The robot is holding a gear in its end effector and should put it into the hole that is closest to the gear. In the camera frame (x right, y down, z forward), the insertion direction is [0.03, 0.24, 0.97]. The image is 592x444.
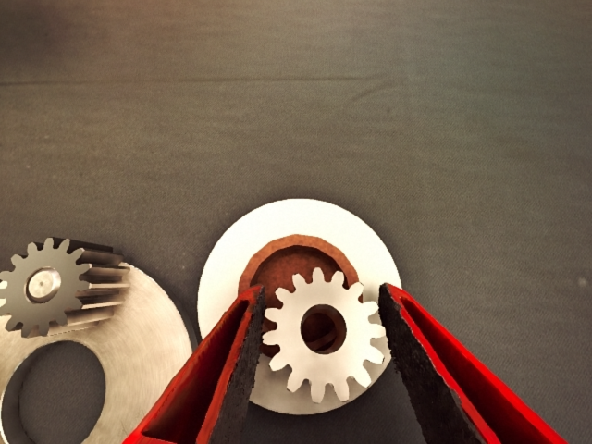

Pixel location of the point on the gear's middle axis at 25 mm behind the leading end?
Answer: (323, 328)
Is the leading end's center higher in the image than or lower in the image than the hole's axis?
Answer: lower
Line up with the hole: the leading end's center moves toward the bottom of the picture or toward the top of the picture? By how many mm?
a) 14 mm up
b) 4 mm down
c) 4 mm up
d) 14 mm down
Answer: a
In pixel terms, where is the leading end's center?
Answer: (318, 331)
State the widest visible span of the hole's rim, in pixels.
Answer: 107 px
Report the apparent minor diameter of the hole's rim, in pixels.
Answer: 101 px
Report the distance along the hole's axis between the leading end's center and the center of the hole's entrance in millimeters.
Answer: Unclear when looking along the axis: probably 0 to 9 mm. A look from the side would settle it.
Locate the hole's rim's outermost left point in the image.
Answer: (248, 295)
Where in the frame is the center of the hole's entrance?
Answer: (299, 295)
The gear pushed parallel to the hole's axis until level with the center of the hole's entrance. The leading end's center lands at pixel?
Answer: (318, 329)
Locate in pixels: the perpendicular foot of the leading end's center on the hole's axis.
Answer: (298, 296)
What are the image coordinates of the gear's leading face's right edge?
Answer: (368, 331)
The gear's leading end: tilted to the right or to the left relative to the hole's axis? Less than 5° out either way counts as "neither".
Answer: neither
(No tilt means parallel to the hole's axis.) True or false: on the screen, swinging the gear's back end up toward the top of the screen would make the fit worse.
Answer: True
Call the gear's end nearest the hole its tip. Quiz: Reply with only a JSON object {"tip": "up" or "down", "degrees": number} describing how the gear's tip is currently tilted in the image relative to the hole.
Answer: {"tip": "down", "degrees": 13}
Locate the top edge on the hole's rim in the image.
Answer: (298, 244)
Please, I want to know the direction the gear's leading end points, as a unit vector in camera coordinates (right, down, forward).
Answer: [0.03, 0.45, 0.89]
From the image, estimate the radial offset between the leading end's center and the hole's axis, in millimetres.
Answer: 17 mm
